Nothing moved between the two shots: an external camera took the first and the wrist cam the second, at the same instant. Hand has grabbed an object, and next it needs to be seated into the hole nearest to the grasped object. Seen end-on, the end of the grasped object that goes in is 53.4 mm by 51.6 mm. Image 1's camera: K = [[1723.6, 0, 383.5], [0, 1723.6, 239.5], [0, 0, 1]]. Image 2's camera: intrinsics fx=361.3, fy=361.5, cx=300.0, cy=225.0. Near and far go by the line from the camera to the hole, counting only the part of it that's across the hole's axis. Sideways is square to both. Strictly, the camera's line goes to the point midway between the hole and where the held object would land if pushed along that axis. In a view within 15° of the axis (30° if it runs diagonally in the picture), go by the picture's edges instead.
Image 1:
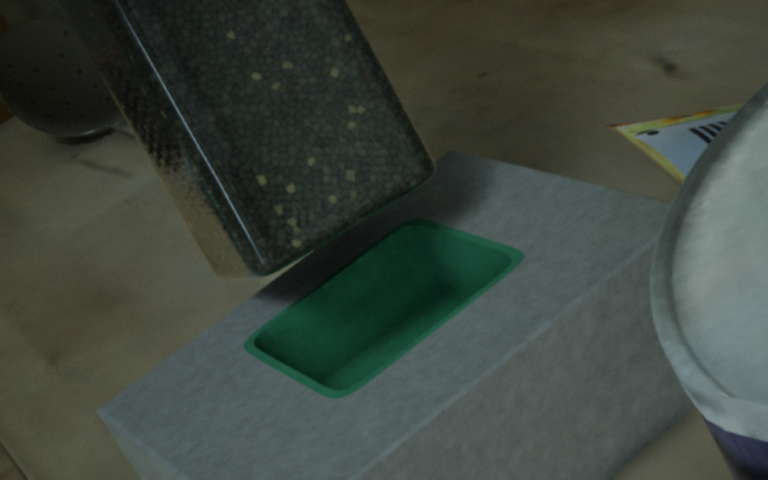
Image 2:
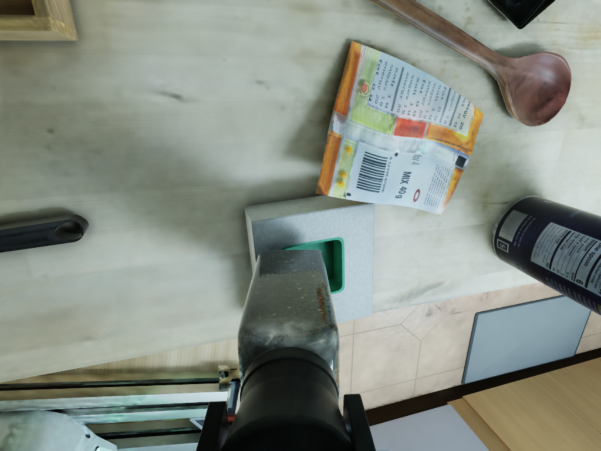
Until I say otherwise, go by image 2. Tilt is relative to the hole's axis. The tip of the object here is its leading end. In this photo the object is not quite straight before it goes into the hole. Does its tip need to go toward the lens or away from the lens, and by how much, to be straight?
Toward the lens, 11°
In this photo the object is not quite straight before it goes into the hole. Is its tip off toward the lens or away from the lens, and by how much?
Away from the lens, 11°
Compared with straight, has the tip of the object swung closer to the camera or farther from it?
farther
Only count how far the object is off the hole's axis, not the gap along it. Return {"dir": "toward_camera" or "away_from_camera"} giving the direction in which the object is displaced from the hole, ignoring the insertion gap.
{"dir": "toward_camera"}
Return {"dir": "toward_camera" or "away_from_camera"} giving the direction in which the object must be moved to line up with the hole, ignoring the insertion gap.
{"dir": "away_from_camera"}
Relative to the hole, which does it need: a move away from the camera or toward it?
away
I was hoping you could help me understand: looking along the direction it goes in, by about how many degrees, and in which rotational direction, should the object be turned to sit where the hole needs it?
2° counterclockwise
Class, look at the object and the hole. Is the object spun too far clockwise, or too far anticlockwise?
clockwise
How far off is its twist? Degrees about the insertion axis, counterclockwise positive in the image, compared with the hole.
-2
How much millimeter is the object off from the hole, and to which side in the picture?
19.3 mm to the left
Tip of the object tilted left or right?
Right
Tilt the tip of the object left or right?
Left
